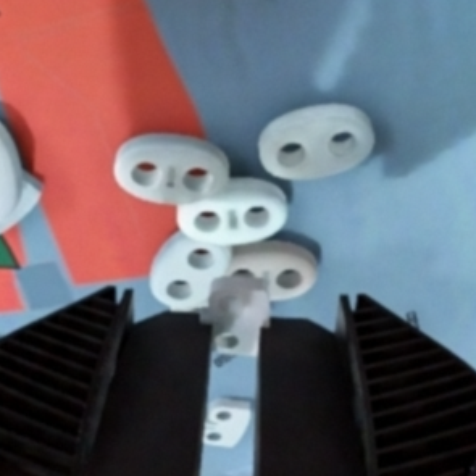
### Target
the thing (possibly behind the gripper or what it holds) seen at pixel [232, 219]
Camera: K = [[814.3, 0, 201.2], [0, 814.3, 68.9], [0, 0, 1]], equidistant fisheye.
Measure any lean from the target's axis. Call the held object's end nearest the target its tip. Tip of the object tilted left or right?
Right
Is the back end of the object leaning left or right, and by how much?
Left, 4°
